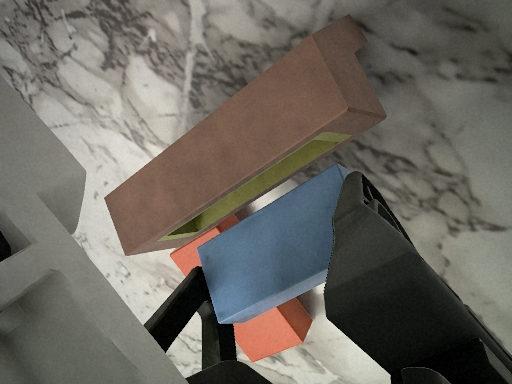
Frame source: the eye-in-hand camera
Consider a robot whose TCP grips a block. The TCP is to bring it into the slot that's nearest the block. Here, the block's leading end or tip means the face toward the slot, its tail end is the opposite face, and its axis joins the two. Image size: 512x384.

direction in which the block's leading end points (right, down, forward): [-0.31, -0.86, 0.41]
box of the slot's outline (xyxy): [166, 139, 339, 236]
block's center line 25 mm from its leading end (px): (297, 278)
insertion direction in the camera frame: [-0.39, -0.89, 0.24]
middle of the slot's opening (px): (248, 191)
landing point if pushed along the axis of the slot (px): (267, 199)
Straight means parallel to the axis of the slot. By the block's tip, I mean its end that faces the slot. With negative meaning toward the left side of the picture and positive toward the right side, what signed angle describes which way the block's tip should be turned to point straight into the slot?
-4°
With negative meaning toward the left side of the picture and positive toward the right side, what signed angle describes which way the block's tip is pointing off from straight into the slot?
+4°
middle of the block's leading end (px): (272, 211)
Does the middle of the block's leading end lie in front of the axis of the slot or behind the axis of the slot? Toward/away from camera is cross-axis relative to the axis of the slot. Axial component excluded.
behind
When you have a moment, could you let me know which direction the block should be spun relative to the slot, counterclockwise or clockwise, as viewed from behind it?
Counterclockwise
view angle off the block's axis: 68°
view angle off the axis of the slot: 76°
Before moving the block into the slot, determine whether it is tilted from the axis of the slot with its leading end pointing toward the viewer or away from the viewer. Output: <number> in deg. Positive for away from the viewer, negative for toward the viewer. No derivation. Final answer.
11
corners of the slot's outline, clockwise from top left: (166, 236), (313, 139), (339, 142), (197, 231)
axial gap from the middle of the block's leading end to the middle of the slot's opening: 4.5 mm
